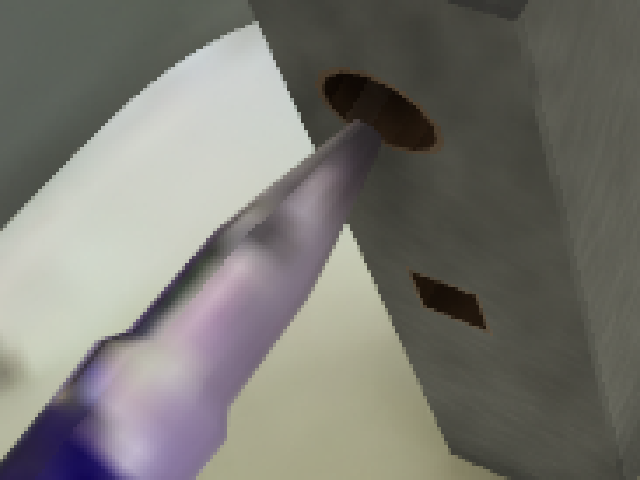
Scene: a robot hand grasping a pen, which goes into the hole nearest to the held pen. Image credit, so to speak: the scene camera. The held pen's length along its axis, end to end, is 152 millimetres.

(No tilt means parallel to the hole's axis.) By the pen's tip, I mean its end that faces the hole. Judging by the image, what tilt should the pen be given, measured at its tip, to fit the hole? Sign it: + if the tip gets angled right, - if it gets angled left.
-6°

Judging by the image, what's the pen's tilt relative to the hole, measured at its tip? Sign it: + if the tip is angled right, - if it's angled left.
6°

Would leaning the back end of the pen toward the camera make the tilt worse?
No

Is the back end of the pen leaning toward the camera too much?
No

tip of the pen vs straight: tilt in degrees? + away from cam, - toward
-3°
